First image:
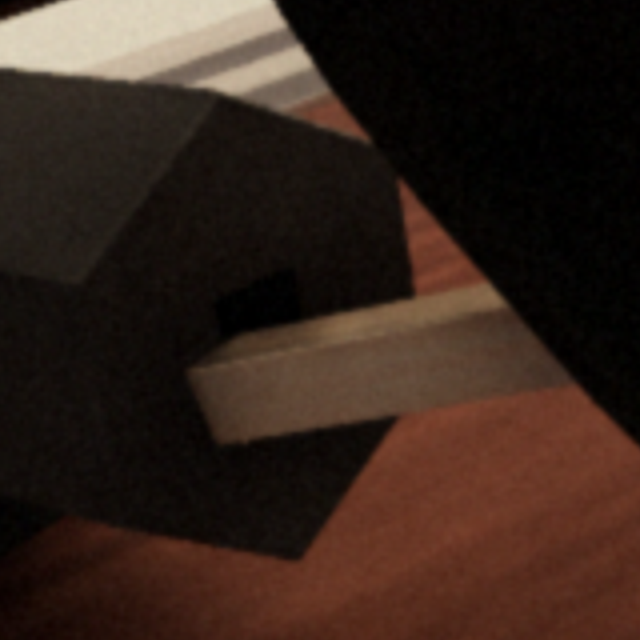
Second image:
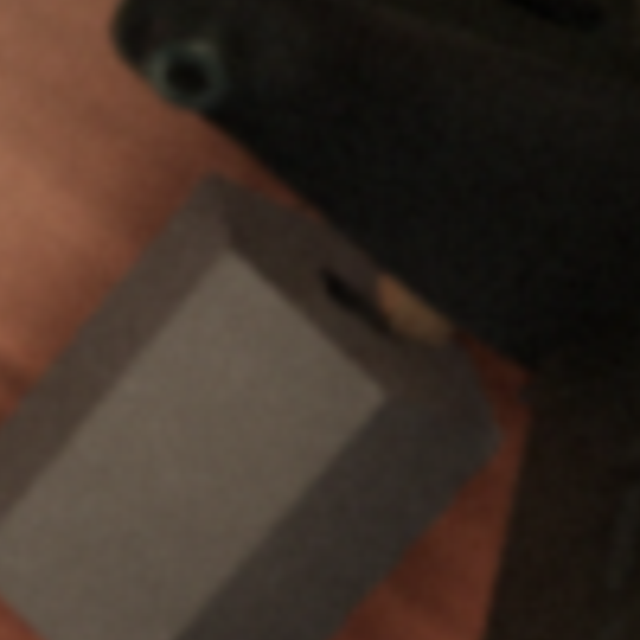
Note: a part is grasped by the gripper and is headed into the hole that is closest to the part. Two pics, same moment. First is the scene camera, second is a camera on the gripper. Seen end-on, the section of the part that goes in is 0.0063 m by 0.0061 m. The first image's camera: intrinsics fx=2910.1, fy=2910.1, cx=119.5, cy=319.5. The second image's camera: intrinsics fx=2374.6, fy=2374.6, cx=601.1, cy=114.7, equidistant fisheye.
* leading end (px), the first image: (223, 391)
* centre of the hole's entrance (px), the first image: (263, 333)
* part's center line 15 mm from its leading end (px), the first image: (371, 359)
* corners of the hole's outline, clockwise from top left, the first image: (214, 300), (293, 265), (310, 364), (232, 401)
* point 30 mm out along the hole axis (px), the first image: (582, 395)
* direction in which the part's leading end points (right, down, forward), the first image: [-0.63, 0.16, 0.76]
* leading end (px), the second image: (406, 316)
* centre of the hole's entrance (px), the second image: (356, 303)
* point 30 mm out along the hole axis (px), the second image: (575, 50)
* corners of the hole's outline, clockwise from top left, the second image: (318, 263), (383, 309), (396, 345), (328, 298)
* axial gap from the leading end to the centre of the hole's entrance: 1.1 mm
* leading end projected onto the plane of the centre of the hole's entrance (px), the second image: (398, 325)
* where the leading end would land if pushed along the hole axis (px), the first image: (212, 388)
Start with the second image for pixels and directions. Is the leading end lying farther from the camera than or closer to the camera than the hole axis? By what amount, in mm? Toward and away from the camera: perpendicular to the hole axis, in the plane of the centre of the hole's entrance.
4.2 mm farther
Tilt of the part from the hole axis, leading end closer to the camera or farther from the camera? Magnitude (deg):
16° farther
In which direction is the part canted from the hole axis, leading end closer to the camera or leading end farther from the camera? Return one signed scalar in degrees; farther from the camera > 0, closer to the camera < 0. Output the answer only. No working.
+16
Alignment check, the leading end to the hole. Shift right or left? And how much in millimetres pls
4.1 mm left
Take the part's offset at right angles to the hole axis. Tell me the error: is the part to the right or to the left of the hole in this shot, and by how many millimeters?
To the right, 4.1 millimeters
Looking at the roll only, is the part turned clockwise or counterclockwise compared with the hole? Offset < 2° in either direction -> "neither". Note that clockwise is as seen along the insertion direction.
counterclockwise
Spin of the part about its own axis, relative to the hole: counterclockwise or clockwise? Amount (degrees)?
5° counterclockwise
